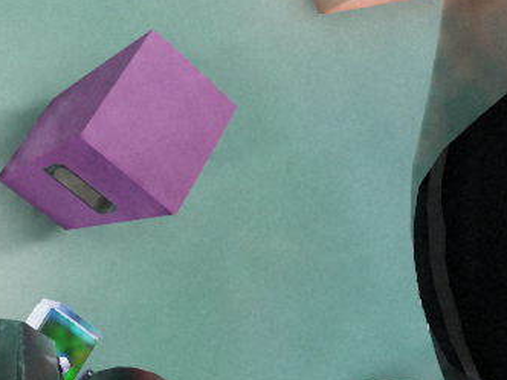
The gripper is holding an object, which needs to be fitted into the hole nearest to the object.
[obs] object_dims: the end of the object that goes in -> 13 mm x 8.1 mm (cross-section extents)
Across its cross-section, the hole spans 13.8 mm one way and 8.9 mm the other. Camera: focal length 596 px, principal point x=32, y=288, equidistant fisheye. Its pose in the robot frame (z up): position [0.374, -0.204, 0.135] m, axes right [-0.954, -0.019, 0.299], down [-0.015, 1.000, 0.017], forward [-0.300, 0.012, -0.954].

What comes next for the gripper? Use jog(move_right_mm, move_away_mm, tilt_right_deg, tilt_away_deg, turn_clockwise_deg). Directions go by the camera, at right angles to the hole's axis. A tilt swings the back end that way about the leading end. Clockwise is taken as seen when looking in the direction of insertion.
jog(-12.4, 3.7, 1, 0, -5)

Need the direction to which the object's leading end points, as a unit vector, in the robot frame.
[-0.55, -0.84, 0.00]

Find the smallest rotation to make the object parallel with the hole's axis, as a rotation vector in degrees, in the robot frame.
[0, 0, 1]

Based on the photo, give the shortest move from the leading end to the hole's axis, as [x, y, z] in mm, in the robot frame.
[9.1, -5.8, -7.1]

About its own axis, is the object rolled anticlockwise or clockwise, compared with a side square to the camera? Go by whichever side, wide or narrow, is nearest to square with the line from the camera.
clockwise
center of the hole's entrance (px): x=80, y=189
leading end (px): x=73, y=316
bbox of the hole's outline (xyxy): [50, 168, 111, 209]
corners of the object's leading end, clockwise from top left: x=41, y=296, x=59, y=301, x=105, y=336, x=86, y=329
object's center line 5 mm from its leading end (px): x=59, y=337
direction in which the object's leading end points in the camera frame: [0.54, -0.83, 0.15]
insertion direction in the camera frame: [0.53, -0.83, 0.15]
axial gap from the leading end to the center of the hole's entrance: 24.2 mm
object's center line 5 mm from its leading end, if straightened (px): x=59, y=337
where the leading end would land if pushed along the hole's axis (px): x=134, y=216
